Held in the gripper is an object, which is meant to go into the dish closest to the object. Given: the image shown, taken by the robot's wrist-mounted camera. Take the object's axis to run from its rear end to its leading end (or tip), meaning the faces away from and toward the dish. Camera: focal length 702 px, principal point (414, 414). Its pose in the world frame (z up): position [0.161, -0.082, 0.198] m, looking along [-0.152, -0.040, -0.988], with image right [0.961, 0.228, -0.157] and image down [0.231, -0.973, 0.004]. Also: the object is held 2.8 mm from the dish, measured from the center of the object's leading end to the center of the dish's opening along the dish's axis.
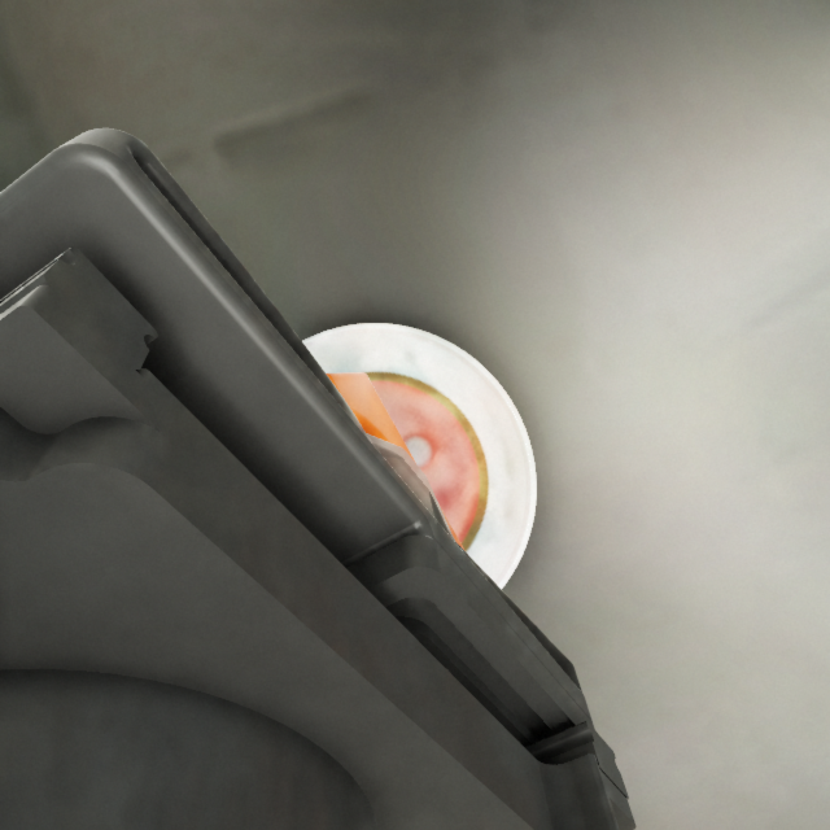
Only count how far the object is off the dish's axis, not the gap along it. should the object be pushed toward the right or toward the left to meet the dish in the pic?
toward the left

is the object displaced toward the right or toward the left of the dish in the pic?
toward the right

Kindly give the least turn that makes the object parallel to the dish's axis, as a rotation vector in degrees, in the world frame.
[-5, 3, 0]

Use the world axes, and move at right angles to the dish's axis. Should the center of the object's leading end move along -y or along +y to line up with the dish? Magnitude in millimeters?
+y, 2.3 mm

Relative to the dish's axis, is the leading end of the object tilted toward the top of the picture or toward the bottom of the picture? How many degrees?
Up, 4°

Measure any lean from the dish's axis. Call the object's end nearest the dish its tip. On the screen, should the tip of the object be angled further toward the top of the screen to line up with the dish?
No

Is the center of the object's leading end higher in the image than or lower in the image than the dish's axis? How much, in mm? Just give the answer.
Lower, 2.8 mm

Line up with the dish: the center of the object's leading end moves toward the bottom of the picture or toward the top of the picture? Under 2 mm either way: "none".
Up

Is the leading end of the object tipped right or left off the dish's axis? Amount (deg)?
Right, 4°

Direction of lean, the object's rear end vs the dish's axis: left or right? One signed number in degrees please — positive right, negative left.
-4

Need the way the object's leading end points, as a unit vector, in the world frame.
[0.06, 0.08, -1.00]

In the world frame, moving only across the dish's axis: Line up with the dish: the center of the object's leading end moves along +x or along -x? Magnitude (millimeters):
-x, 2.4 mm

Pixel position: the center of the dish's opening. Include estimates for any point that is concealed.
(370, 485)

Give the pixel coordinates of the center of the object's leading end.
(375, 497)

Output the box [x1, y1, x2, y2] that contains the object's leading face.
[275, 370, 480, 622]

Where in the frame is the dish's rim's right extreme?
(529, 488)

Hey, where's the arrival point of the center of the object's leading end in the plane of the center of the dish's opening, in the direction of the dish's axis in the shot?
(377, 496)
